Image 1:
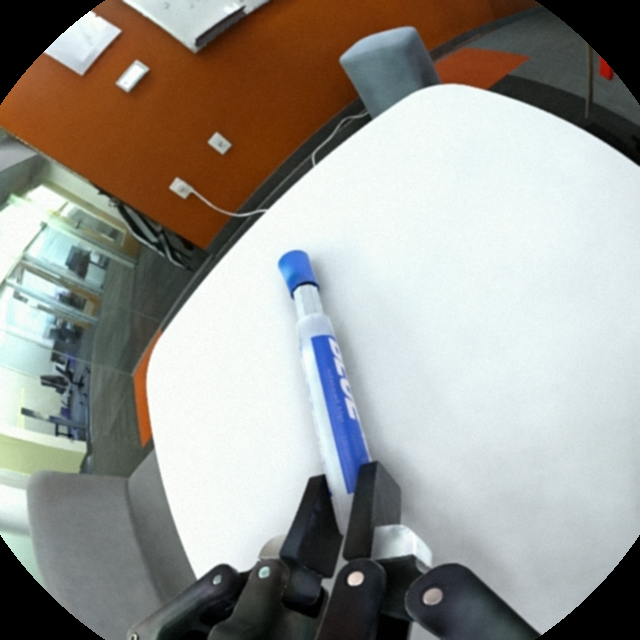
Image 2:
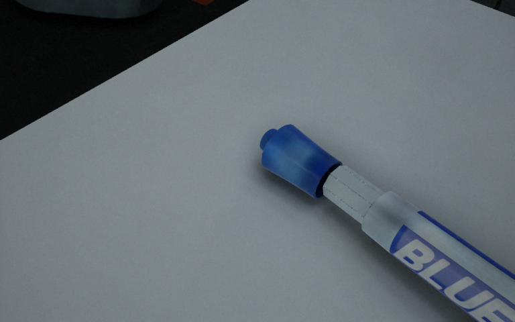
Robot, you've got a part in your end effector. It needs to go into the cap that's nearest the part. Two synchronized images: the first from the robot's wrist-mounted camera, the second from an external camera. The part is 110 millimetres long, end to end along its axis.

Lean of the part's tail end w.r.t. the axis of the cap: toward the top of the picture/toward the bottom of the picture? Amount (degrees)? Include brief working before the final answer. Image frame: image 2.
Leading end at (335, 180)
50 mm back along its center line: (459, 271)
If it were straight, that would be at (463, 268)
The difference has a component of 4.9 px toward the bottom of the picture
At about 3.32 px/mm, that's 4.9 / 3.32 = 1.5 mm
Its tail end leans asin(1.5 / 50) = 2° that way, so its leading end points toward the top of the picture
=> Down, 2 degrees
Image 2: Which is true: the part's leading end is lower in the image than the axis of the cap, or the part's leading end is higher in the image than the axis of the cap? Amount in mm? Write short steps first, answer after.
Leading end at (335, 180), cap at (328, 180)
Gap along the axis ≈ 2.1 mm
Pushed straight in, it lands at (330, 177)
Its miss has a component of 4.1 px toward the top of the picture
Scale that way ≈ 2.87 px/mm
Offset = 4.1 / 2.87 = 1.4 mm
=> Higher, 1.4 mm
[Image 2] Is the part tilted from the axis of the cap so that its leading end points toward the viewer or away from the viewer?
Away
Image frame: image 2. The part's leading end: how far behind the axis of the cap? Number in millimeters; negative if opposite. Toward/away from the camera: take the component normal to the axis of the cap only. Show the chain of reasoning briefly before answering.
Image 2: leading end at (335, 180), cap at (328, 180)
Image 1: leading end at (305, 292), cap at (305, 291)
Let g be the gap along the axis, d the offset away from image 2's camera, and s the offset downward in image 2
s ≈ -1.4 mm
In image 2 it looks 1.8 mm out along the axis: 0.94 g + 0.33 d = 1.8
In image 1 it looks 0.0 mm across the axis (right is positive): 0.92 d - 0.39 s = 0.0
Solving: g = 2.1 mm, d = -0.6 mm
=> -0.6
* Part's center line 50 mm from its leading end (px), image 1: (327, 384)
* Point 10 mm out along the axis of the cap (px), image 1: (310, 306)
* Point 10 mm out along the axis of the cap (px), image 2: (351, 196)
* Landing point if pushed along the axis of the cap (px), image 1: (304, 289)
